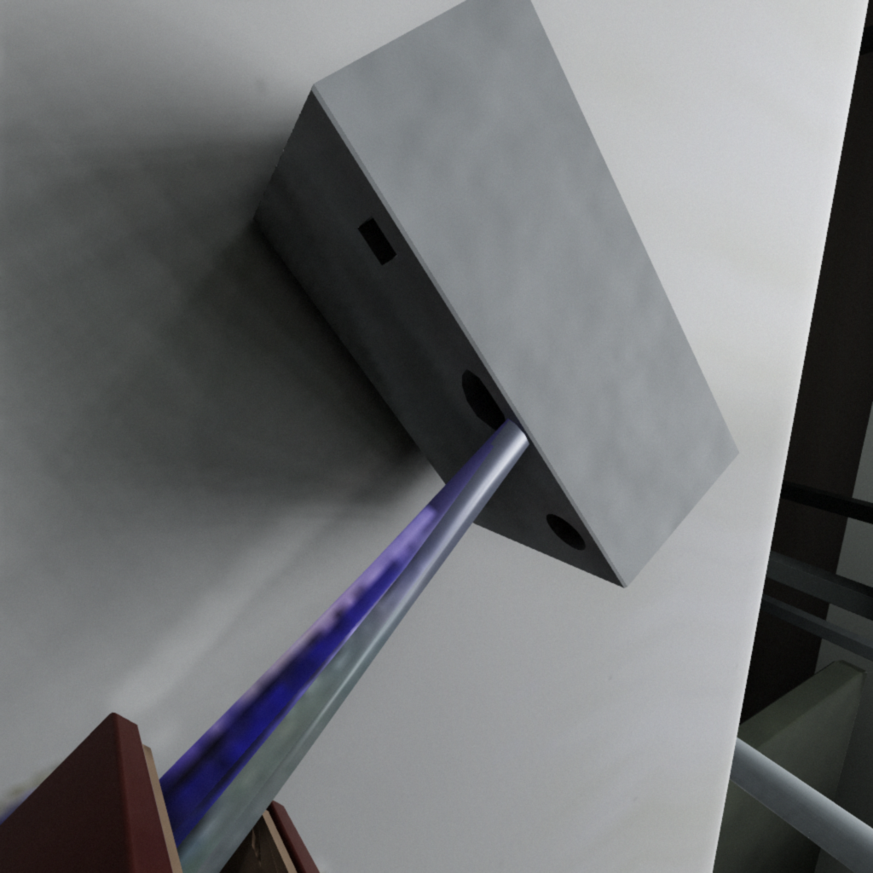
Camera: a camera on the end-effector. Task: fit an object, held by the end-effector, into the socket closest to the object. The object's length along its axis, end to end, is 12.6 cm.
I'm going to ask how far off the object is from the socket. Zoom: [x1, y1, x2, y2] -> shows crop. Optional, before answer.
[360, 300, 670, 610]
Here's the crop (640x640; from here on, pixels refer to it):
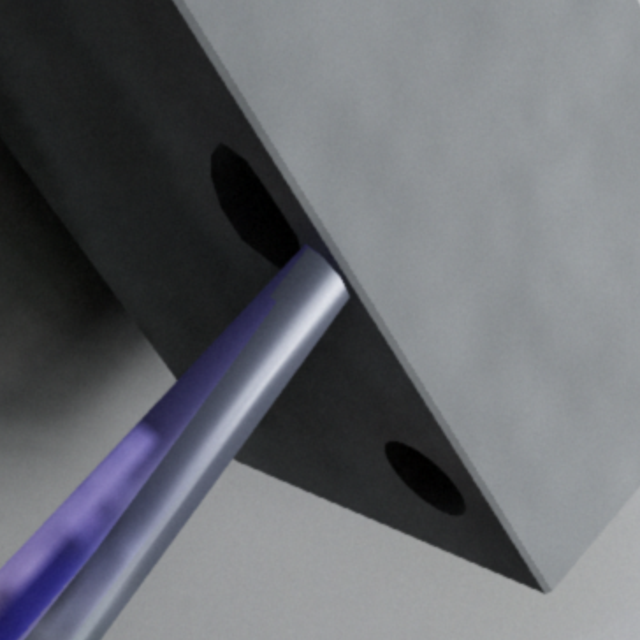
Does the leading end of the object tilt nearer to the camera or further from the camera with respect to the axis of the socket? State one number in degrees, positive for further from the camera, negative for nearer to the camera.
0.0
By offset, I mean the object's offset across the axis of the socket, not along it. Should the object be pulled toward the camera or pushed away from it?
pushed
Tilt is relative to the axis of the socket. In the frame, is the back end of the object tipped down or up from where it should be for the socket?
down
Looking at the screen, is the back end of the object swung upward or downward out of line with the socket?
downward
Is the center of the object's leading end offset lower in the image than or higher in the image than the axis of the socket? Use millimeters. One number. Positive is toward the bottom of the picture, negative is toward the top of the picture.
7.0
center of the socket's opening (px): (252, 213)
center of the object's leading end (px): (326, 273)
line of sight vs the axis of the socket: 66.2°
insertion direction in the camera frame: [0.71, -0.63, 0.31]
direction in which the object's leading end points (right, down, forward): [0.64, -0.70, 0.31]
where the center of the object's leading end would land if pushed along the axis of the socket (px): (337, 262)
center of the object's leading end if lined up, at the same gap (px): (241, 223)
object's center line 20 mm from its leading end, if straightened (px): (126, 463)
